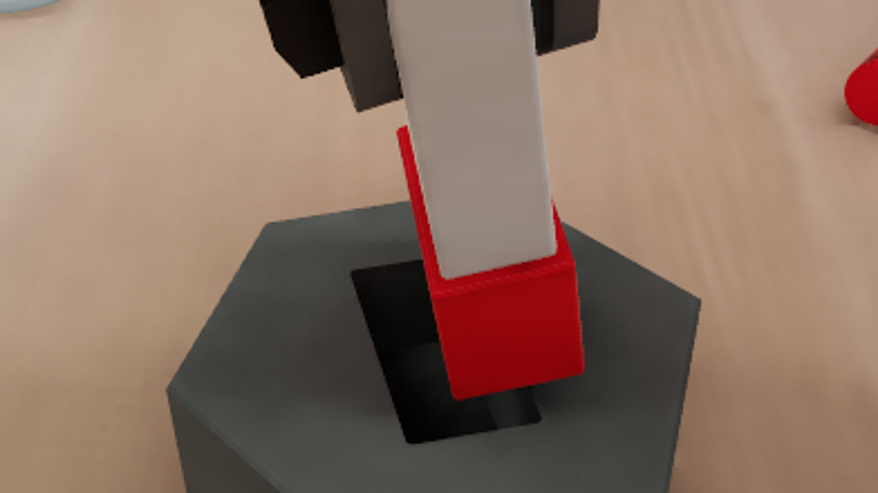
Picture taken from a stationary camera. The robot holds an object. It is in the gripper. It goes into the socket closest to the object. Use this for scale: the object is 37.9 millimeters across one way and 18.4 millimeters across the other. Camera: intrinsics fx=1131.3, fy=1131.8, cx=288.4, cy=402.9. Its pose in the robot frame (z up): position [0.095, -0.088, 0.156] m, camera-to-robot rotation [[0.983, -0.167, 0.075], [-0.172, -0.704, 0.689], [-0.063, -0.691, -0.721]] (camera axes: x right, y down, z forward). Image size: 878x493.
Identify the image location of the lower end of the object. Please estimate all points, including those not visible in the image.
[495, 298]
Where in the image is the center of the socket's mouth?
[438, 340]
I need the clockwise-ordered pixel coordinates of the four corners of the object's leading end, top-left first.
[418, 232], [531, 206], [586, 376], [454, 403]
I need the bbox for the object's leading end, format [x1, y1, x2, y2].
[418, 206, 586, 403]
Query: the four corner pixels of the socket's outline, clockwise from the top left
[348, 270], [465, 251], [543, 422], [407, 445]
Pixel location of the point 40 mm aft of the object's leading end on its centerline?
[457, 68]
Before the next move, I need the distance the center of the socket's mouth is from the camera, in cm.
17.4 cm
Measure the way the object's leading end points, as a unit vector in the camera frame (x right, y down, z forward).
[0.25, 0.65, 0.72]
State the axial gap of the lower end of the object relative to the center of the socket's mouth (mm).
6 mm
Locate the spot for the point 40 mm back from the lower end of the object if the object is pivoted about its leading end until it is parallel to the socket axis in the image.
[517, 54]
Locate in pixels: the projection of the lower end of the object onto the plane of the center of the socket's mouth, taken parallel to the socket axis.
[492, 326]
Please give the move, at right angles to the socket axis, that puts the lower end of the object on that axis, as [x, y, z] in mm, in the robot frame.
[-8.8, -1.1, 0.0]
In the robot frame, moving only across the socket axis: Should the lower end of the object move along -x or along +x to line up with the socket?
-x
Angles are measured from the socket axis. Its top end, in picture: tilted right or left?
left
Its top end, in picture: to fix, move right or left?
right
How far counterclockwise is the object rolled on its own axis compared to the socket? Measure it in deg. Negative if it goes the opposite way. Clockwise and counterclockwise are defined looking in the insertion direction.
-7
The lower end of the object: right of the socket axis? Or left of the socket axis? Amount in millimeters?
right, 8 mm
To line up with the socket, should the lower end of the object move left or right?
left
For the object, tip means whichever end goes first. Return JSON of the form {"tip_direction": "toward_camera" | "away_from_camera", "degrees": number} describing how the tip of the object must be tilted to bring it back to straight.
{"tip_direction": "toward_camera", "degrees": 3}
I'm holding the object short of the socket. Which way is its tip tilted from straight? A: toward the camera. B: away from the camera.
B
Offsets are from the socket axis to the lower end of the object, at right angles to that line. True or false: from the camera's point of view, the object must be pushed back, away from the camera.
False
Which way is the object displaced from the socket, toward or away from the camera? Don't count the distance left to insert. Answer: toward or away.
away
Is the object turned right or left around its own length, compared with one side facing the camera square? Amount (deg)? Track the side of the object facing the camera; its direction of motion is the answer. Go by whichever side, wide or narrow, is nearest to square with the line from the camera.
right, 4°
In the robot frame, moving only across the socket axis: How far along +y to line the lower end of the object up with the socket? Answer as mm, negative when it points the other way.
-1
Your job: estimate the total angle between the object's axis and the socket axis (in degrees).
11°
